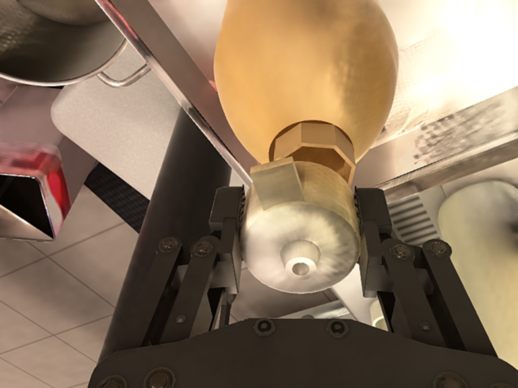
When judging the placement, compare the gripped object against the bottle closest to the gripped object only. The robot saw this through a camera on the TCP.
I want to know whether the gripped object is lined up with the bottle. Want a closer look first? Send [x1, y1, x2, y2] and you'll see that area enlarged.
[190, 80, 430, 320]
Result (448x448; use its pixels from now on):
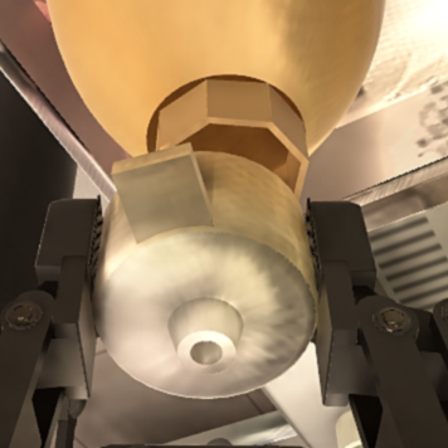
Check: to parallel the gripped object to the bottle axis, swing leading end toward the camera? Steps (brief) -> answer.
Leading end at (202, 236)
30 mm back along its center line: (206, 351)
If it were straight, that would be at (204, 368)
The difference has a component of 16.1 px toward the camera
At about 4.07 px/mm, that's 16.1 / 4.07 = 4.0 mm
Its rear end leans asin(4.0 / 30) = 8° that way, so its leading end points away from the camera
So: yes
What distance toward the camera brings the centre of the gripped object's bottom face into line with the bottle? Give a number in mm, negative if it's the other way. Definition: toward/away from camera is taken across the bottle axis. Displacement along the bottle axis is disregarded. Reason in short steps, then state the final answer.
Leading end at (202, 236), bottle at (229, 179)
Gap along the axis ≈ 18.1 mm
Pushed straight on, it lands at (201, 172)
Its miss has a component of 7.8 px toward the camera
Scale that way ≈ 3.9 px/mm
Offset = 7.8 / 3.9 = 2.0 mm
So: -2.0
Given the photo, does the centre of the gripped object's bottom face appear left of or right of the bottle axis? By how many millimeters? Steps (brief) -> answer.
Leading end at (202, 236), bottle at (229, 179)
Gap along the axis ≈ 18.1 mm
Pushed straight on, it lands at (201, 172)
Its miss has a component of 27.2 px left
Scale that way ≈ 5.1 px/mm
Offset = 27.2 / 5.1 = 5.3 mm
So: left, 5.3 mm
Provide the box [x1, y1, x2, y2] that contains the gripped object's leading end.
[101, 148, 305, 313]
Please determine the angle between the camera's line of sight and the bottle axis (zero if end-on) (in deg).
40°
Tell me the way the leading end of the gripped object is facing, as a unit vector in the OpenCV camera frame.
[0.05, -0.57, 0.82]
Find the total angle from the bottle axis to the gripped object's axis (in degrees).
8°
